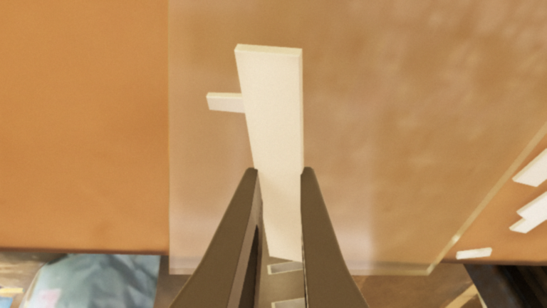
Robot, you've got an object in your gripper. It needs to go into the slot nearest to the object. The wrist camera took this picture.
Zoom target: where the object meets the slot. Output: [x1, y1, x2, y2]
[210, 140, 370, 300]
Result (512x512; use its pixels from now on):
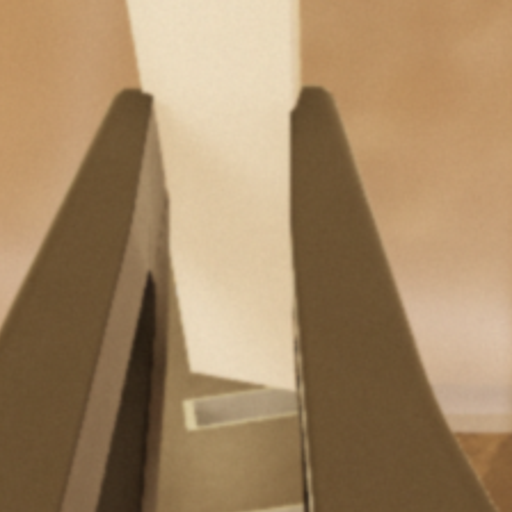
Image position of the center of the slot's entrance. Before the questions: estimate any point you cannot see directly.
(253, 405)
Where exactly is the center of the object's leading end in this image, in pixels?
(246, 372)
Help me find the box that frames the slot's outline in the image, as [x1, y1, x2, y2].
[192, 383, 316, 427]
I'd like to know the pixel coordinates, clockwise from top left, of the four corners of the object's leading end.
(195, 352), (304, 372), (300, 393), (189, 372)
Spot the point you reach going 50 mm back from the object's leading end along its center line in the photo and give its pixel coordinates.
(214, 89)
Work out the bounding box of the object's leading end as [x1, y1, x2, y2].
[189, 352, 304, 393]
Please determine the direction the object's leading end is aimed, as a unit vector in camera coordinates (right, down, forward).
[0.08, 0.68, 0.73]
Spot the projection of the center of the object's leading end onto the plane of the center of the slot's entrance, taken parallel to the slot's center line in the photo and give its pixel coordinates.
(248, 384)
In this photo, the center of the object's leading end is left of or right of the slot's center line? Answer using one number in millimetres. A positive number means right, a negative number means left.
-0.4
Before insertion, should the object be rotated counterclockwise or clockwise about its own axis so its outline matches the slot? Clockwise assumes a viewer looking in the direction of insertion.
counterclockwise
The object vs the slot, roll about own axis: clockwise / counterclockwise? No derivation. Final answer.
clockwise
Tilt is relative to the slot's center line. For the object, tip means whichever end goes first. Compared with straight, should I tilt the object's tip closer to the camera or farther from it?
Closer to the camera.
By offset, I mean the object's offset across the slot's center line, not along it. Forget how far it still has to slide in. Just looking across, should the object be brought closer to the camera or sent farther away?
closer
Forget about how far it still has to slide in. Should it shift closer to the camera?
Yes
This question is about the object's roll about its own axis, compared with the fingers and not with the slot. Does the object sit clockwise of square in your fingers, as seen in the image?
Yes
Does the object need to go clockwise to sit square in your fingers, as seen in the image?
No
